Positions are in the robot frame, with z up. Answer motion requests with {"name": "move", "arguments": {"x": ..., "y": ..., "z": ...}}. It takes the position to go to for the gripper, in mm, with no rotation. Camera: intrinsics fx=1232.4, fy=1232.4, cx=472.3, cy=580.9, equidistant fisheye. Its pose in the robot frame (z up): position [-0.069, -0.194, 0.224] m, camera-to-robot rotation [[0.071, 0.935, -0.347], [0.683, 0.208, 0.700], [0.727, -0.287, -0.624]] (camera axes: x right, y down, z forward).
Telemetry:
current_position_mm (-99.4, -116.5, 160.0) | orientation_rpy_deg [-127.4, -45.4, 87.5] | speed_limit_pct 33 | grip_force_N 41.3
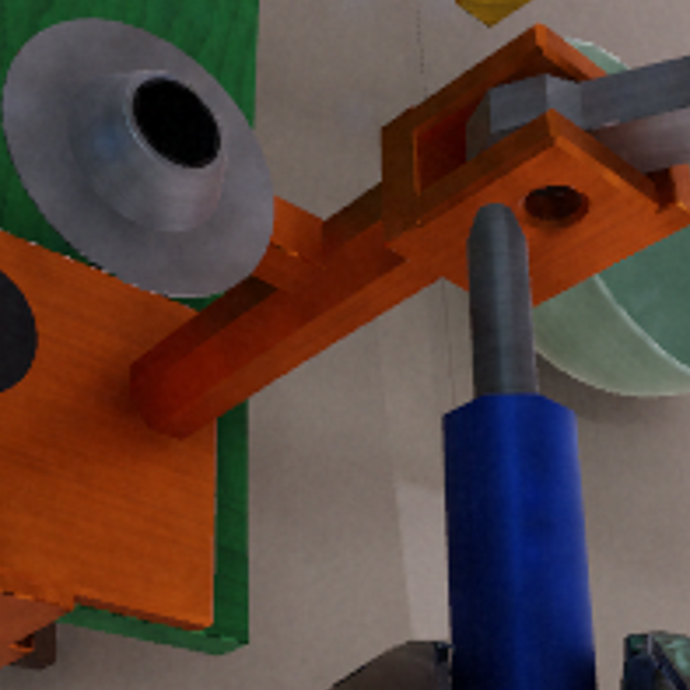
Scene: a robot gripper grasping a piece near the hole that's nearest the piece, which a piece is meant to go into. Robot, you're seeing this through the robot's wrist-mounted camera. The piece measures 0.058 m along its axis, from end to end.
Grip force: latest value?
41.3 N
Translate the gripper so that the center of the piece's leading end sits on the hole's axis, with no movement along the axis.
{"name": "move", "arguments": {"x": -99.4, "y": -105.3, "z": 159.3}}
